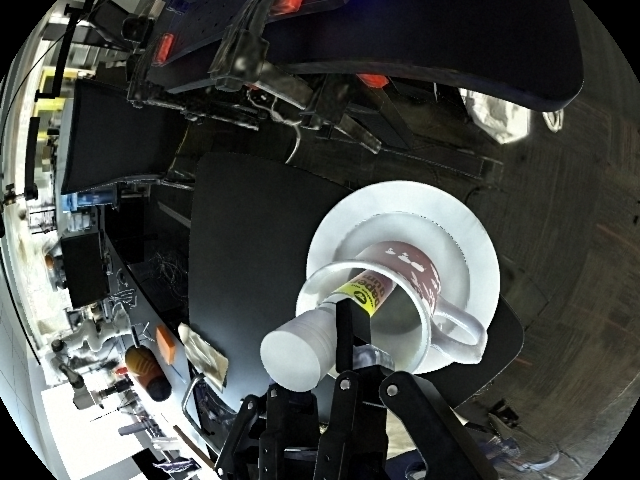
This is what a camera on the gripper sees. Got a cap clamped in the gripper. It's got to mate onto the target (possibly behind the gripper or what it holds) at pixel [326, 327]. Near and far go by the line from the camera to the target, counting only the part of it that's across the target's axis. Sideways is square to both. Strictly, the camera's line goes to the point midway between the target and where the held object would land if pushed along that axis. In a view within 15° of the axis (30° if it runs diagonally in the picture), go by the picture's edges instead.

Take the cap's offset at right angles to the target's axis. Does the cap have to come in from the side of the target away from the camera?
No

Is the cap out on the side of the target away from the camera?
No

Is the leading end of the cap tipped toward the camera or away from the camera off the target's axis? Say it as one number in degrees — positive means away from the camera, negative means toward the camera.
6.3

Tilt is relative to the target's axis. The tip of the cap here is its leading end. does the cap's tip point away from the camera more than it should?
yes

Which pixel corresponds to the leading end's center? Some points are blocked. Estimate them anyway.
(319, 336)

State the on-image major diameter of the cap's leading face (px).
58 px

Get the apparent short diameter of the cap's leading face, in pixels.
47 px

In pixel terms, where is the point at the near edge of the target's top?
(339, 315)

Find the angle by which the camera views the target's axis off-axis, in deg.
39.9 deg

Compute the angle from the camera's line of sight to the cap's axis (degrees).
36.1 deg

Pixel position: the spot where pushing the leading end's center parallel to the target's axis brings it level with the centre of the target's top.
(330, 327)

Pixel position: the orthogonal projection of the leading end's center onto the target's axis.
(314, 336)
